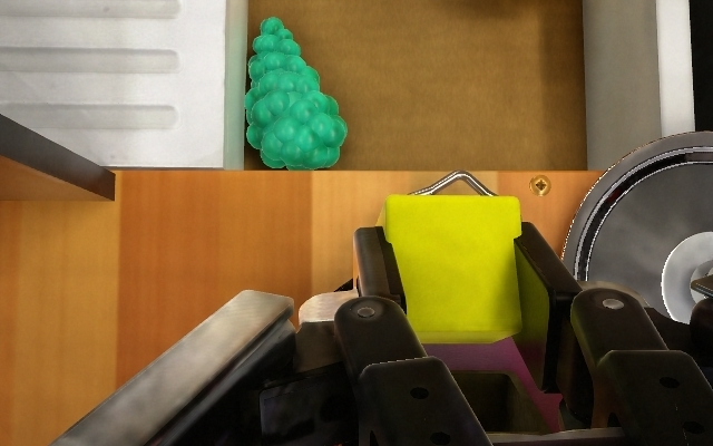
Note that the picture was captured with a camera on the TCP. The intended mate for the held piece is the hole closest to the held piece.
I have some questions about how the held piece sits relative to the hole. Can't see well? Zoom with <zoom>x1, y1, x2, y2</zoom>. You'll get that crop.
<zoom>240, 96, 590, 446</zoom>
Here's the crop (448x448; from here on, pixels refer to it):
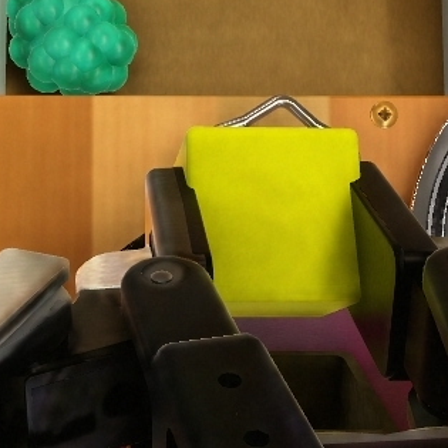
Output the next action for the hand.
Swing the held piece's back end 5 degrees right and 25 degrees toward the camera, pivoting on its leading end. Move the held piece 3 mm right and 7 mm away from the camera. Then push it straight in.
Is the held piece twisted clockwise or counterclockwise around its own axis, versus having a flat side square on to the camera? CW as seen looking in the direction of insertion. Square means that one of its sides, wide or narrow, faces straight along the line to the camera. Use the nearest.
Counterclockwise
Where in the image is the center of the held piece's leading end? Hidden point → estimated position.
(263, 310)
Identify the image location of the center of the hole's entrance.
(276, 388)
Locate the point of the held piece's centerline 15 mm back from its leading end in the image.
(260, 225)
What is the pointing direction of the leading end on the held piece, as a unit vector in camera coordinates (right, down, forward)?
[0.01, 0.97, -0.25]
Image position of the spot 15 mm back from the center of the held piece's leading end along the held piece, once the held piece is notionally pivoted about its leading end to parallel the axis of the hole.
(267, 226)
